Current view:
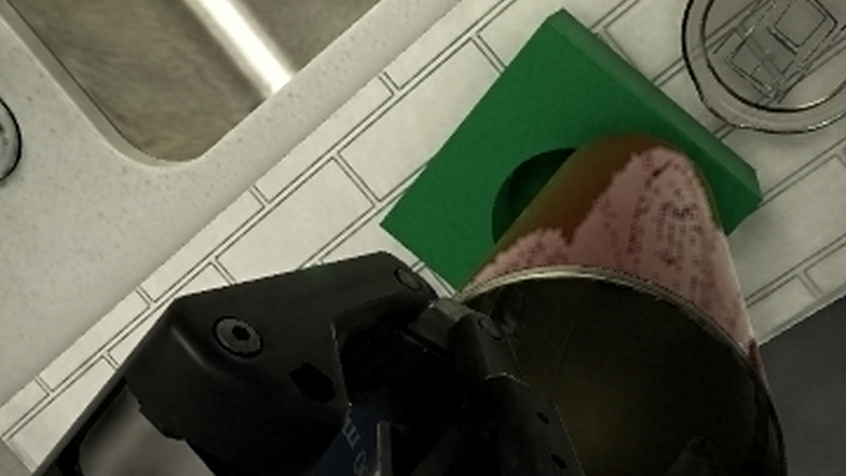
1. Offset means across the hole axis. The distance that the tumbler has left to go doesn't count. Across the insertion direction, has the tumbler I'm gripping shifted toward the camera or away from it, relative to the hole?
It has shifted toward the camera.

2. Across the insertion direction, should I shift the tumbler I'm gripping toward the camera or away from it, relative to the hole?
I should shift it away from the camera.

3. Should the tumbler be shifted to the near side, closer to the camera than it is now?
No

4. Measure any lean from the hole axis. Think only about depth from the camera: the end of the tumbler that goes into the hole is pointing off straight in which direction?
Away from the camera

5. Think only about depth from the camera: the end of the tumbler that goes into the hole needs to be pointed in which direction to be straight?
Toward the camera

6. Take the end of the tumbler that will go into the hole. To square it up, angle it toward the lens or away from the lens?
Toward the lens

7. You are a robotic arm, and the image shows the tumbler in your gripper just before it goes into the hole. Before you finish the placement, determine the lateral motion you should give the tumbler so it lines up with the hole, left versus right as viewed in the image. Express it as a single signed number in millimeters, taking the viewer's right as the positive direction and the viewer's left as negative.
-21 mm

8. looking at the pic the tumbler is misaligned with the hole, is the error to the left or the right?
to the right

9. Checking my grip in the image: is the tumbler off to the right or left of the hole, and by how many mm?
Right, 21 mm
